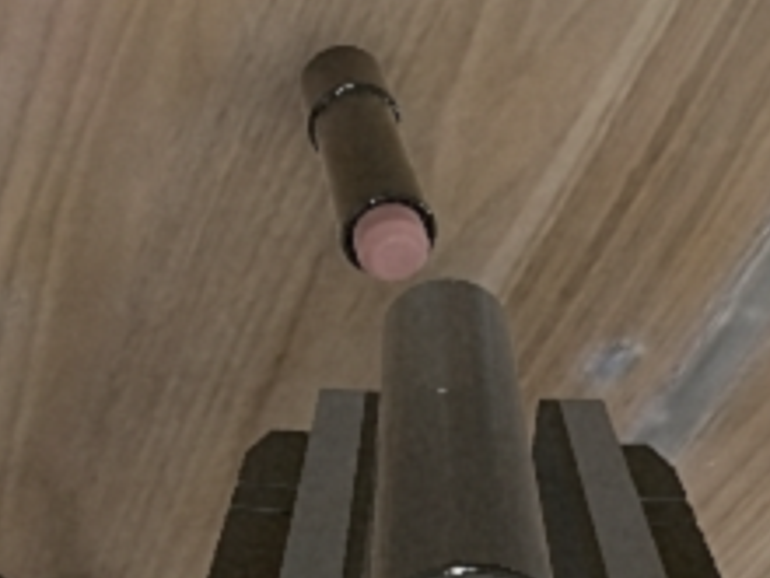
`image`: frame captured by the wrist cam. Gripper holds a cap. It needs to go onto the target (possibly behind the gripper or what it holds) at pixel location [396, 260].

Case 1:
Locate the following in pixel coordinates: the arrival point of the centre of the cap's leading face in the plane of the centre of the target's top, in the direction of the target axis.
(418, 259)
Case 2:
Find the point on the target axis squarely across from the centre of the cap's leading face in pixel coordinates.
(421, 337)
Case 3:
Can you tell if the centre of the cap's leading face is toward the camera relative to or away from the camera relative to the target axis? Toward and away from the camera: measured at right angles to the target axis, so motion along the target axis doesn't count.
away
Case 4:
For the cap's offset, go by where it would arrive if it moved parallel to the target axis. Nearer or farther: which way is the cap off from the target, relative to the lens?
Farther
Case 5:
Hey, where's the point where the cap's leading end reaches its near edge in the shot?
(429, 280)
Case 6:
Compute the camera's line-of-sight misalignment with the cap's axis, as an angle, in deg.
31°
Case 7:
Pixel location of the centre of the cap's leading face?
(445, 336)
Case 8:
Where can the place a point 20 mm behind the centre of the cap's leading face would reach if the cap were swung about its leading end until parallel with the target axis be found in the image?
(479, 432)
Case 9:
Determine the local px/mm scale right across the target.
6.4
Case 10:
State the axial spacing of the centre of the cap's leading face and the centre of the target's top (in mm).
20 mm
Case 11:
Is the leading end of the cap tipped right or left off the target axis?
right
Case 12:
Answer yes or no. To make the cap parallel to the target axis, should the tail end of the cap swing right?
yes
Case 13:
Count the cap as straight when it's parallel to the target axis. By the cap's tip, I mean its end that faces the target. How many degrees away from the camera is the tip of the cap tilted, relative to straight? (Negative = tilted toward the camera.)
10°
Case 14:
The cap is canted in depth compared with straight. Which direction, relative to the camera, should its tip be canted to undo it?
Toward the camera
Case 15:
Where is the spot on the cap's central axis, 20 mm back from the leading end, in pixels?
(450, 417)
